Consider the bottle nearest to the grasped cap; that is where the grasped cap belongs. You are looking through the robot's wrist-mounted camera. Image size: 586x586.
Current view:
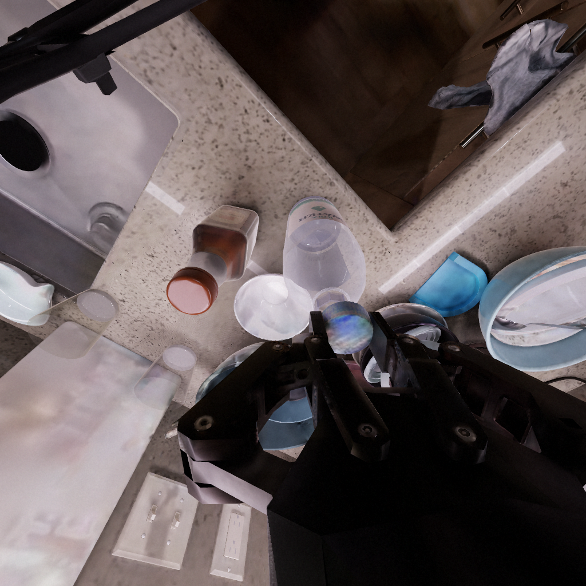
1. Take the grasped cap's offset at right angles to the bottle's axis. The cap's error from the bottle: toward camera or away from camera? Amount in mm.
Toward camera, 3.9 mm.
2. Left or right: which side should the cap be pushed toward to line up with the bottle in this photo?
left
